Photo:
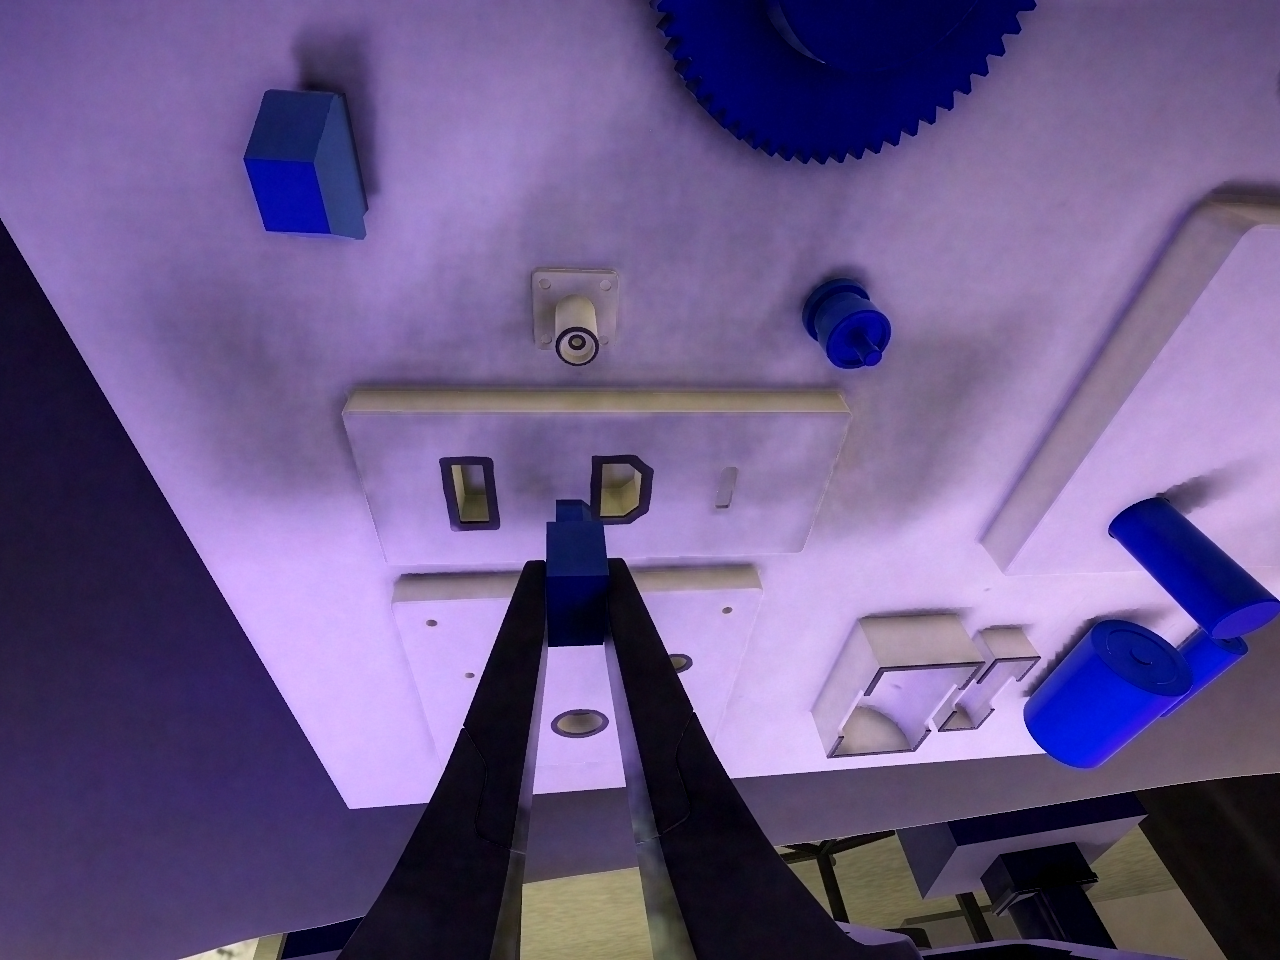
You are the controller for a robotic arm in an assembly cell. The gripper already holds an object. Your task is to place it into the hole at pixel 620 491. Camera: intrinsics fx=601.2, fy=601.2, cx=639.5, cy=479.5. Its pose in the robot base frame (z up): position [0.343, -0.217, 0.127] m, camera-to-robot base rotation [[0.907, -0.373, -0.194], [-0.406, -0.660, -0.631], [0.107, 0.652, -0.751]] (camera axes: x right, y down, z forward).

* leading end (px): (572, 526)
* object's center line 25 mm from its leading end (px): (576, 606)
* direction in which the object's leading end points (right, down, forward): [-0.12, -0.59, 0.80]
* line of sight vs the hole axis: 42 deg
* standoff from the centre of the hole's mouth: 12 mm
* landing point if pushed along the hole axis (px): (571, 493)

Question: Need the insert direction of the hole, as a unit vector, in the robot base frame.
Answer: [0.00, 0.00, -1.00]

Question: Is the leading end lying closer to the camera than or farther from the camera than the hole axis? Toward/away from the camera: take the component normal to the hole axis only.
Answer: closer

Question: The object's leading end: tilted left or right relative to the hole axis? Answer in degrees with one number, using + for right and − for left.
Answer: -1

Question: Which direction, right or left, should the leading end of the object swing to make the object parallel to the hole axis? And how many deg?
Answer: right, 1 deg

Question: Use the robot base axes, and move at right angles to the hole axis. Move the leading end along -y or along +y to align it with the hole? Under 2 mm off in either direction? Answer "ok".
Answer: -y

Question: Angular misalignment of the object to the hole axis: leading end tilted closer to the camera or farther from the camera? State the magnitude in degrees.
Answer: farther, 5 deg

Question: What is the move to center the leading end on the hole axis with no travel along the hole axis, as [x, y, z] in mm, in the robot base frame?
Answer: [11.1, -5.6, 0.0]

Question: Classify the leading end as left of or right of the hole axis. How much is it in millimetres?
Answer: left, 12 mm

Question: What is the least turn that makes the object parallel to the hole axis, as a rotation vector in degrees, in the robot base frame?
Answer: [4, -2, 0]
